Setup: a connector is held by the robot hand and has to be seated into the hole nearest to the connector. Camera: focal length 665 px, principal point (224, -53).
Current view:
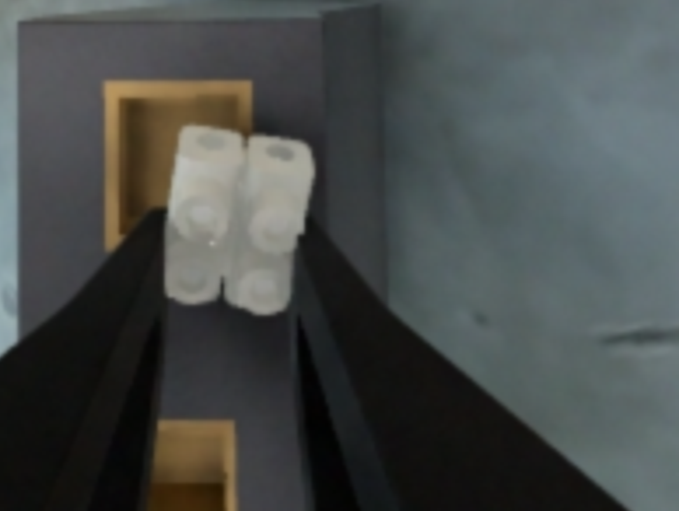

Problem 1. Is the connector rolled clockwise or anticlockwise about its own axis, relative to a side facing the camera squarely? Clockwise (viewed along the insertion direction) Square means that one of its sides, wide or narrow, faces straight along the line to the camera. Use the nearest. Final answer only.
clockwise

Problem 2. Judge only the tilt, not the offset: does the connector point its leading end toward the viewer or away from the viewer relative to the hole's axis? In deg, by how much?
toward, 14.6°

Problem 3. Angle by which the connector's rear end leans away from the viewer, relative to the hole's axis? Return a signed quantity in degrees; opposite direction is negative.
14.6

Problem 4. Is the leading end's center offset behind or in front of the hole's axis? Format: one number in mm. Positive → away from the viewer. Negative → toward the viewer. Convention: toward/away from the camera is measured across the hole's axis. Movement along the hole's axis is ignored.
0

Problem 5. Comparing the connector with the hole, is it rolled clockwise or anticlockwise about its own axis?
clockwise

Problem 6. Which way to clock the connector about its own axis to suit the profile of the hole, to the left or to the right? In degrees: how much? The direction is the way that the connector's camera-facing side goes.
left, 10.1°
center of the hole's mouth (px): (178, 165)
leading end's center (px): (233, 197)
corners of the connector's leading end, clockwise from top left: (183, 123), (307, 142), (282, 267), (163, 249)
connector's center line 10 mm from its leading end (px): (233, 235)
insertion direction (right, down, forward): [0.03, 0.04, 1.00]
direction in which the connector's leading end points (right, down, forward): [0.02, -0.22, 0.98]
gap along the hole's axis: 9 mm
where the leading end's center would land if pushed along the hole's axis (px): (234, 179)
